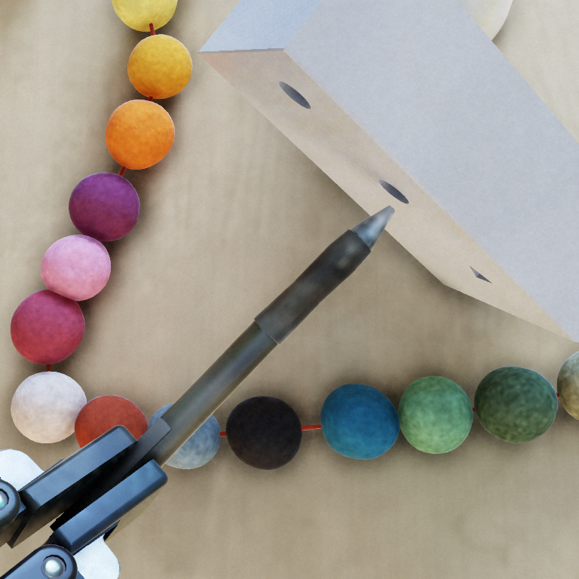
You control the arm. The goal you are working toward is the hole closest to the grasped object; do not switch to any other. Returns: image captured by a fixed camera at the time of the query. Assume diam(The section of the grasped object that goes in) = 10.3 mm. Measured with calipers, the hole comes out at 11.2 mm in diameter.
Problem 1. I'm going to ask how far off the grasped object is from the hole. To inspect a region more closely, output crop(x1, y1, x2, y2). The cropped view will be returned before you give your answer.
crop(290, 150, 460, 320)
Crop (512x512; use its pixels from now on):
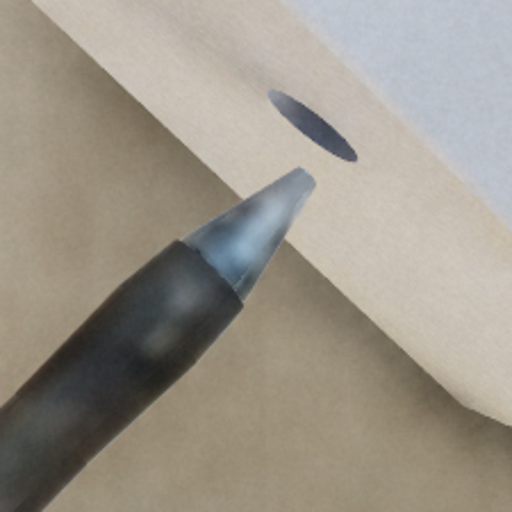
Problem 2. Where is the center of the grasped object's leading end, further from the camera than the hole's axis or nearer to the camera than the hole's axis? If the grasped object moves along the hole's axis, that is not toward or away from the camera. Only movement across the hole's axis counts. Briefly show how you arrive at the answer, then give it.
Leading end at (308, 174), hole at (312, 126)
Gap along the axis ≈ 5.9 mm
Pushed straight in, it lands at (347, 125)
Its miss has a component of 21.7 px nearer to the camera
Scale that way ≈ 2.23 px/mm
Offset = 21.7 / 2.23 = 9.7 mm
Answer: nearer
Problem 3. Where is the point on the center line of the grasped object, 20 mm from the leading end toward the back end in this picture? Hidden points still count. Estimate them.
(158, 326)
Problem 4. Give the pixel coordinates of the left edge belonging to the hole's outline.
(266, 90)
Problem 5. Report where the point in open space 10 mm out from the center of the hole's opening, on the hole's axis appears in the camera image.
(249, 205)
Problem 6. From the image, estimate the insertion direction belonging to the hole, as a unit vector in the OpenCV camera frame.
[0.62, -0.78, 0.05]
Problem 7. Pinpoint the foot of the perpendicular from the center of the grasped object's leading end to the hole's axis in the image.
(275, 173)
